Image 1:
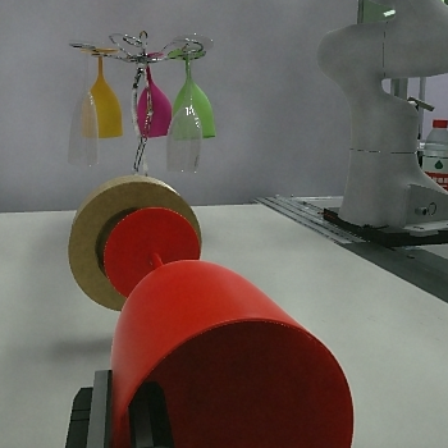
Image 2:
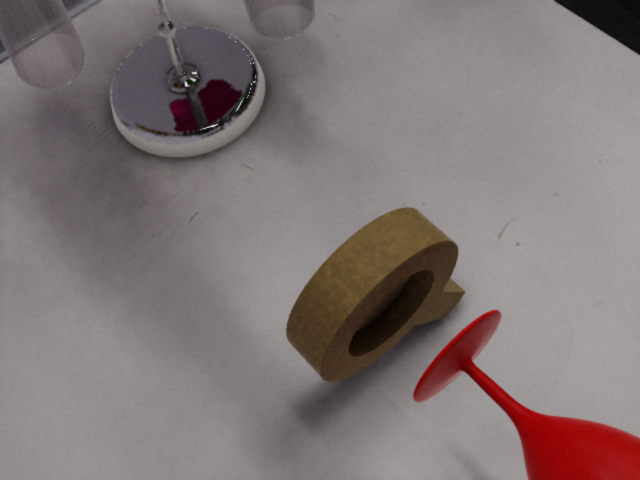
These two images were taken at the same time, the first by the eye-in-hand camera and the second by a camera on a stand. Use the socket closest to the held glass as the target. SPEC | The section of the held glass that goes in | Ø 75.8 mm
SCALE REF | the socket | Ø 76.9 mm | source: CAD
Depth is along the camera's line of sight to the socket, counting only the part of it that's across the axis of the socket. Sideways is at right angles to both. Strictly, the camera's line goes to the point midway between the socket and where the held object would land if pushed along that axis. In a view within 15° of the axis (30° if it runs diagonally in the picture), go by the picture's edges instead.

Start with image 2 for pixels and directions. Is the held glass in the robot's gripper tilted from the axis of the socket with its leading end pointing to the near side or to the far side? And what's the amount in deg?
1° to the far side
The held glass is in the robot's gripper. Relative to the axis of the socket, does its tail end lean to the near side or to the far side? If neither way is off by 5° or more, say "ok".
ok
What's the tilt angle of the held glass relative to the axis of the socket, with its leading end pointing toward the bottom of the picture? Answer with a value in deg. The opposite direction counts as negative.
+1
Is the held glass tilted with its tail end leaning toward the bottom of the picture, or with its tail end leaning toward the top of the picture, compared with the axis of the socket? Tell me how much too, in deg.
1° up
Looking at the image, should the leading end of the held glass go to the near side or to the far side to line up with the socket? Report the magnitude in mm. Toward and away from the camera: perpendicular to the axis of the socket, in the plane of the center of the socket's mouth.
10.9 mm to the far side
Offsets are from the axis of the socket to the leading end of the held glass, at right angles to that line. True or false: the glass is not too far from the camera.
True
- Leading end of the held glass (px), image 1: (152, 255)
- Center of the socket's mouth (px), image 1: (137, 247)
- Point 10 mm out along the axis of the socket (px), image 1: (138, 252)
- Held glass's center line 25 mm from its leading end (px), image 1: (158, 267)
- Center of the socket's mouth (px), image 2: (392, 313)
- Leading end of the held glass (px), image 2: (456, 355)
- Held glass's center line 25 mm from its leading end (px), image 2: (486, 384)
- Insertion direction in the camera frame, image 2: [-0.65, -0.63, 0.42]
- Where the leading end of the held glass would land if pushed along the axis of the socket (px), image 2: (398, 300)
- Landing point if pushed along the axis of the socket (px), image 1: (143, 233)
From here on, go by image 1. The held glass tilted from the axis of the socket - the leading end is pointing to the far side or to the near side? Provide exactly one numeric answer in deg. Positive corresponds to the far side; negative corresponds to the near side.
+1
